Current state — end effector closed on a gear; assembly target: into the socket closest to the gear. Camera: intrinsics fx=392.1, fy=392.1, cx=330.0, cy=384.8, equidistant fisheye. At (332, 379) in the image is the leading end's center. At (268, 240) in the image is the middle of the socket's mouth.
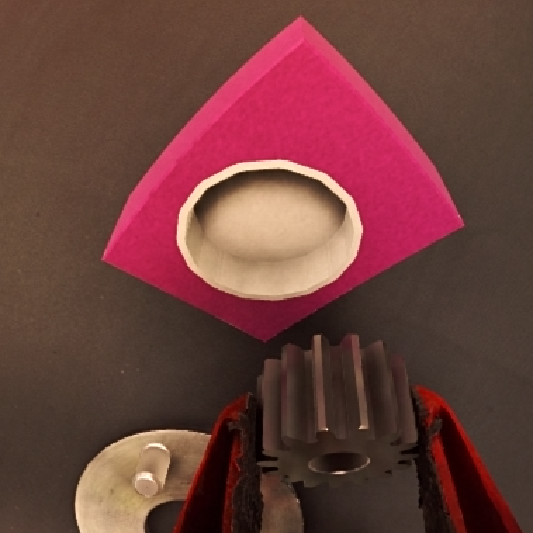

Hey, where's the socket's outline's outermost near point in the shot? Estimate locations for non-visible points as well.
(261, 167)
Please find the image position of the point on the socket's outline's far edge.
(275, 295)
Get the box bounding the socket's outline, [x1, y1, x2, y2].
[184, 168, 354, 295]
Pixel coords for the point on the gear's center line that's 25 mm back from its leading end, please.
(338, 462)
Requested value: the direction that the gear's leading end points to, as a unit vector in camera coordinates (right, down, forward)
[-0.06, -0.85, 0.53]
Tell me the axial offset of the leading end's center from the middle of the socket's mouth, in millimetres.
28.4 mm
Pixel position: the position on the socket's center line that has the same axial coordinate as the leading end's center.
(266, 323)
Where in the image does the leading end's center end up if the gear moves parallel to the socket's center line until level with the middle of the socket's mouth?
(325, 302)
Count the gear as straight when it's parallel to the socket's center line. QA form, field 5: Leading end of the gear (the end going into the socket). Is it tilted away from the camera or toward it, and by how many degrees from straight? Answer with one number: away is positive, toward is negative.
4°
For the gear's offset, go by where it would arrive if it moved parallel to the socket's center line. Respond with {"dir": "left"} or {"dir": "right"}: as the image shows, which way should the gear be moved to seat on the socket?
{"dir": "left"}
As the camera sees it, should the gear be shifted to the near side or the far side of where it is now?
the near side
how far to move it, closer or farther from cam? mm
closer, 27.6 mm
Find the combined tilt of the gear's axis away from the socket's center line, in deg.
4 deg
